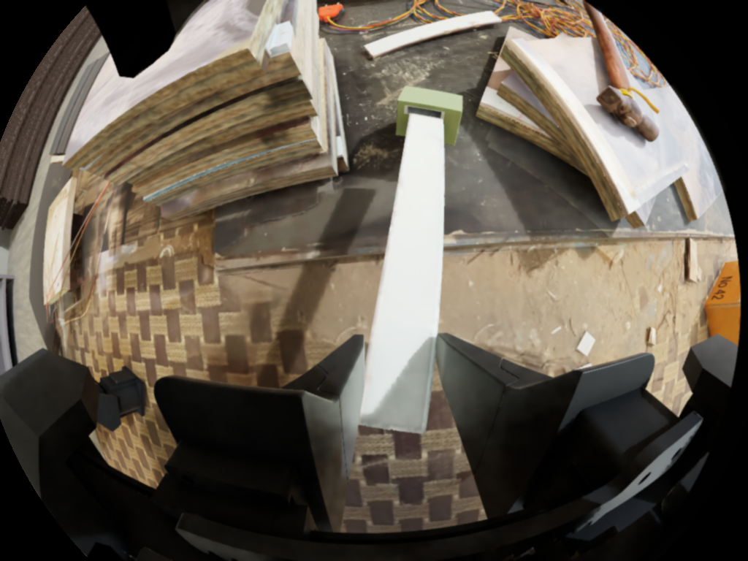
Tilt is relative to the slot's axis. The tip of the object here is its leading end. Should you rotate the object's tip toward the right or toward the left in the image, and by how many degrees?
Toward the right, 5°
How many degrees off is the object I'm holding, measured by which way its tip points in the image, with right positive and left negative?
-5°
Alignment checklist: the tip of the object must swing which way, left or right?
right
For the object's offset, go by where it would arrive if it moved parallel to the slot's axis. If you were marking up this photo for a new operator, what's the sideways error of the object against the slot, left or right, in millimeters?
Right, 3 mm
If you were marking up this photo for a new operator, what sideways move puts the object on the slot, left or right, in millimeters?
Left, 3 mm
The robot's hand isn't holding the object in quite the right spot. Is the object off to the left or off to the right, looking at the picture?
It's off to the right.
